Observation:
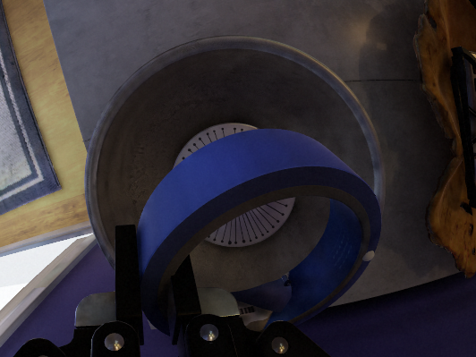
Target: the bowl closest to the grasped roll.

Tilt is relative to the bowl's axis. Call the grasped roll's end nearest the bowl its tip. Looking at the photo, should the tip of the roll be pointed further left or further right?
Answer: It should be pointed further right.

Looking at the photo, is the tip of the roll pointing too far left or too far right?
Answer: It's pointing too far left.

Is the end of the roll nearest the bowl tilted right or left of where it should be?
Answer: left

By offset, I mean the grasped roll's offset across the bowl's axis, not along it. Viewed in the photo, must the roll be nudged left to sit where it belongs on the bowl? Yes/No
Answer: Yes

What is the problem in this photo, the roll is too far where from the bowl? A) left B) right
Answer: B

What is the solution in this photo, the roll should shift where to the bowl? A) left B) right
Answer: A

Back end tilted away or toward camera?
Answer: away

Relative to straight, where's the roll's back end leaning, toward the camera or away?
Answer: It's leaning away from the camera.

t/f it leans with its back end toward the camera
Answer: false
